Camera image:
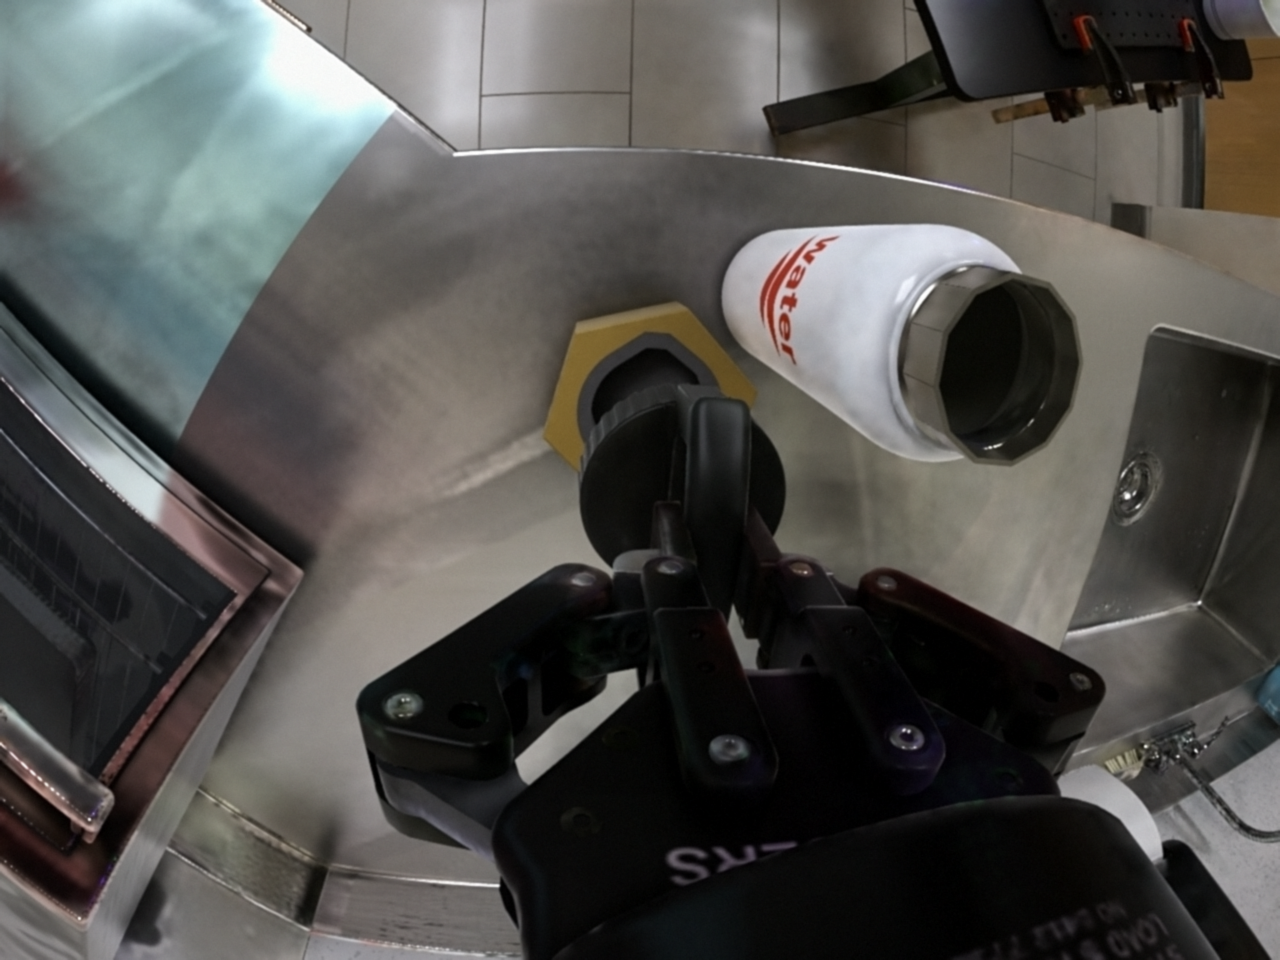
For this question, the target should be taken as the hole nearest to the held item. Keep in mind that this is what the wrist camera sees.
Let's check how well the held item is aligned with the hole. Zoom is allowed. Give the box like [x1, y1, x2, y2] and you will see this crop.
[320, 190, 850, 720]
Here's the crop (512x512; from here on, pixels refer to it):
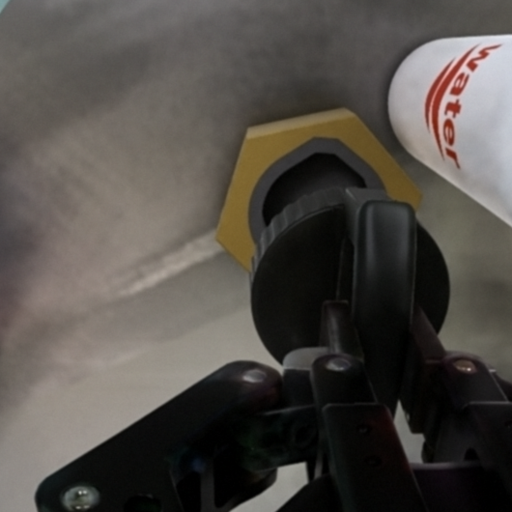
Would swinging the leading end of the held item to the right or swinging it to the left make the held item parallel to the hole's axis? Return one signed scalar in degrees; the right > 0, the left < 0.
0
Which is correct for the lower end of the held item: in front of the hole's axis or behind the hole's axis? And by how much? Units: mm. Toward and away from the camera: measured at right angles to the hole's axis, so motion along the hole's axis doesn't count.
in front, 17.2 mm
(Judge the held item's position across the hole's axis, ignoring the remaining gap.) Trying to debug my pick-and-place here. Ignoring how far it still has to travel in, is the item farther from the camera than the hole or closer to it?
Closer
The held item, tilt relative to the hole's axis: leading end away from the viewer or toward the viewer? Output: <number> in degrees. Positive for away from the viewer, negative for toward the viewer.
0
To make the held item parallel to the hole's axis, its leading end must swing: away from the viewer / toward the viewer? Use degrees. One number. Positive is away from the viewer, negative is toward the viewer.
0
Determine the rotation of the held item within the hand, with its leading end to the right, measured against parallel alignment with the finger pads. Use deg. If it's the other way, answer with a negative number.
-2
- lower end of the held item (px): [343, 278]
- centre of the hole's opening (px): [319, 216]
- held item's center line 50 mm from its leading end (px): [368, 342]
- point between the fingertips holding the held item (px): [367, 332]
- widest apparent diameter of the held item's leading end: 187 px
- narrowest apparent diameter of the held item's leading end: 173 px
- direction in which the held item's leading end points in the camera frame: [-0.09, -0.37, 0.93]
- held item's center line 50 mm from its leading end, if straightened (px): [367, 342]
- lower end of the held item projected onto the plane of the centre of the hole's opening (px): [311, 190]
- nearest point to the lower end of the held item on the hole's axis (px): [356, 318]
